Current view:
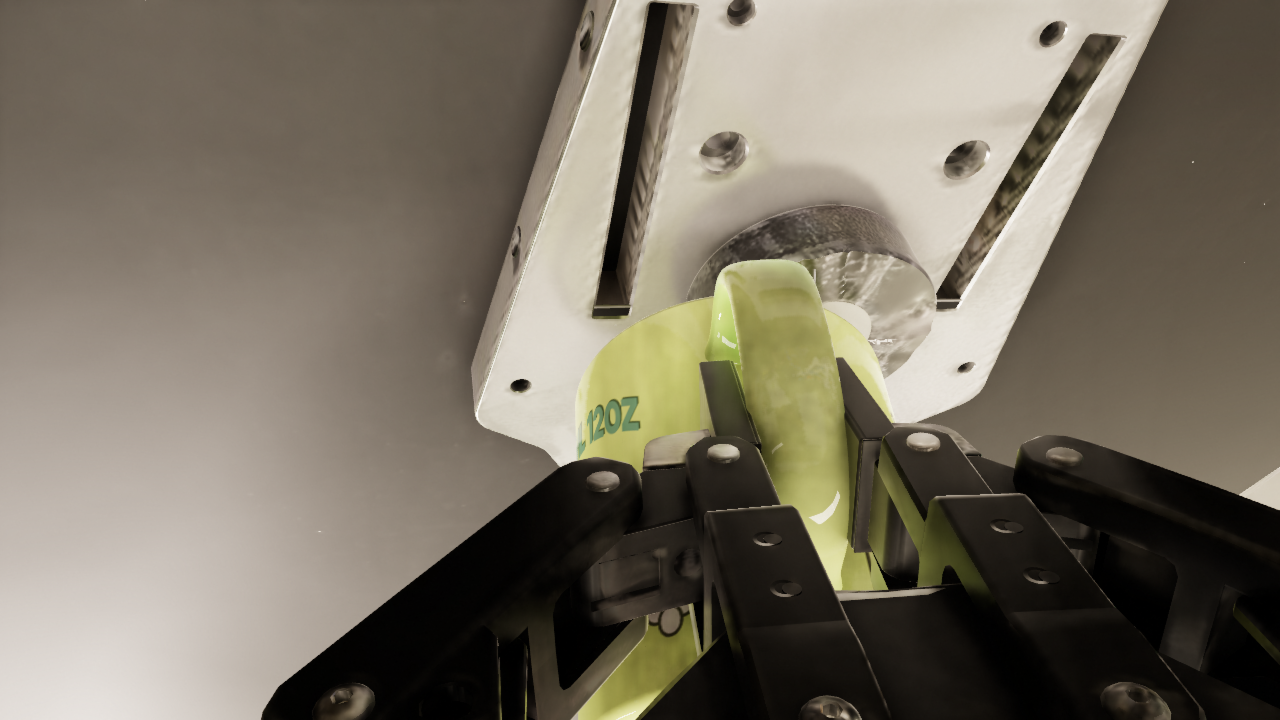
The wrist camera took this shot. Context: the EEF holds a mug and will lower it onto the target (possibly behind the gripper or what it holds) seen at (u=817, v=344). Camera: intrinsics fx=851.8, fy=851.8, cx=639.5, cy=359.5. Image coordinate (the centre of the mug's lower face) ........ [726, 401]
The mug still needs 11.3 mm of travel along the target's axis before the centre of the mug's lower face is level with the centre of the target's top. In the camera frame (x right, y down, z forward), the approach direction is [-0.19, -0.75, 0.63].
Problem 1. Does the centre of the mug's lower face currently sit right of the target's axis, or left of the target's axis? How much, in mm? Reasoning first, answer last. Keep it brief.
Leading end at [726, 401], target at [817, 344]
Gap along the axis ≈ 11.3 mm
Pushed straight on, it lands at [717, 371]
Its miss has a component of 103.8 px left
Scale that way ≈ 3.46 px/mm
Offset = 103.8 / 3.46 = 30.0 mm
Final answer: Left, 30.0 mm
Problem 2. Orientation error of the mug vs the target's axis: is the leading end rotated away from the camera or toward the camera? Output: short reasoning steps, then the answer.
If it were straight, the mug would be seen about 55° from end-on
It's seen about 51° from end-on
Its back end leans 55 - 51 = 4° toward the camera, so its leading end points away from the camera
Final answer: Away
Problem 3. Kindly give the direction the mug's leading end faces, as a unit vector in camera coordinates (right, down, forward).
[-0.05, -0.74, 0.67]
